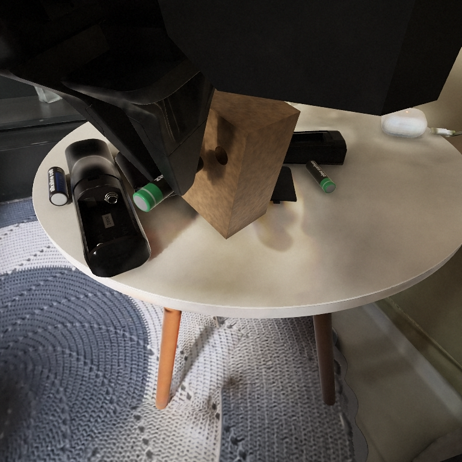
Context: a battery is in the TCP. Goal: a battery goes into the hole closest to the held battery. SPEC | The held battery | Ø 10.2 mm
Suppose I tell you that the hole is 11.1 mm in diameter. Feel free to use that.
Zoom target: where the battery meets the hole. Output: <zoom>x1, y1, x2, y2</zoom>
<zoom>130, 70, 260, 200</zoom>
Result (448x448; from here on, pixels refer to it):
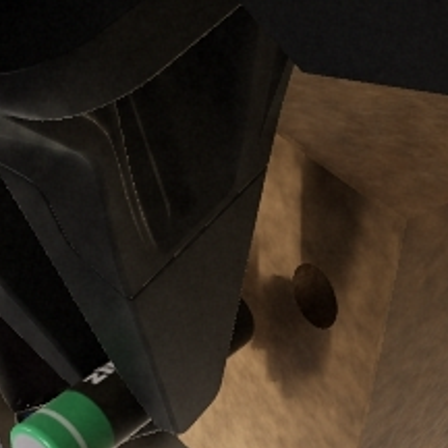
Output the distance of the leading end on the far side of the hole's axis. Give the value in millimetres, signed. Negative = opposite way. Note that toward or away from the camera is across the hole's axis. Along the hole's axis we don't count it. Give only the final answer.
4
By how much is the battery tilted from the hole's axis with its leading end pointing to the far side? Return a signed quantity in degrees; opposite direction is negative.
11.4
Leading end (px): (234, 311)
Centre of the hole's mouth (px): (314, 296)
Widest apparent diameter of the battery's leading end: 64 px
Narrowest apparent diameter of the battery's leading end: 41 px
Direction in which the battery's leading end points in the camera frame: [0.53, -0.60, 0.60]
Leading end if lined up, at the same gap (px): (253, 324)
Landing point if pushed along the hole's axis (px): (295, 285)
